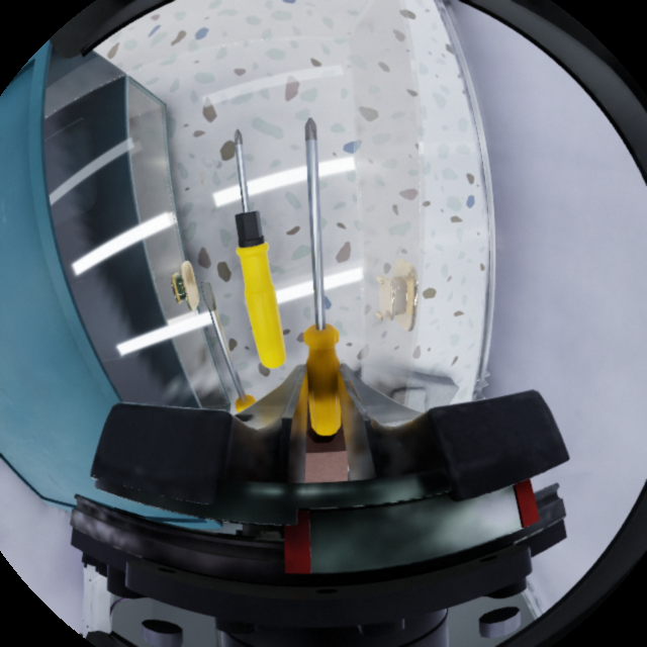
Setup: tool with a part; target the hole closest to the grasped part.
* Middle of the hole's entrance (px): [322, 432]
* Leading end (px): [326, 426]
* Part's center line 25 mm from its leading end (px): [324, 396]
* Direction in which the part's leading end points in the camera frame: [0.04, 0.90, 0.42]
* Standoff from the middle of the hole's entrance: 0.0082 m
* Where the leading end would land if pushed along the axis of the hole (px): [326, 434]

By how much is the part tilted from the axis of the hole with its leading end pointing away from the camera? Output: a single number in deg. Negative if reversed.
-3

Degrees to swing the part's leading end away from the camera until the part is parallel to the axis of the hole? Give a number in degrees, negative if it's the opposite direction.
3

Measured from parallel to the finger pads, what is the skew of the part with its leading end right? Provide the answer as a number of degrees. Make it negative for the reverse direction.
0

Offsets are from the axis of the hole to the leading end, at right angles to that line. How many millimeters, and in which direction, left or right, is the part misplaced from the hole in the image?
2.6 mm, right

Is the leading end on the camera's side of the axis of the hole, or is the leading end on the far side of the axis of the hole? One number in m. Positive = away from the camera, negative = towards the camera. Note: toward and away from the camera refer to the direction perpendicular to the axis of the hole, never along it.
-0.0025

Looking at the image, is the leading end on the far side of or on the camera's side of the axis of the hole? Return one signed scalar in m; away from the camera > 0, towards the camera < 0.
-0.0025
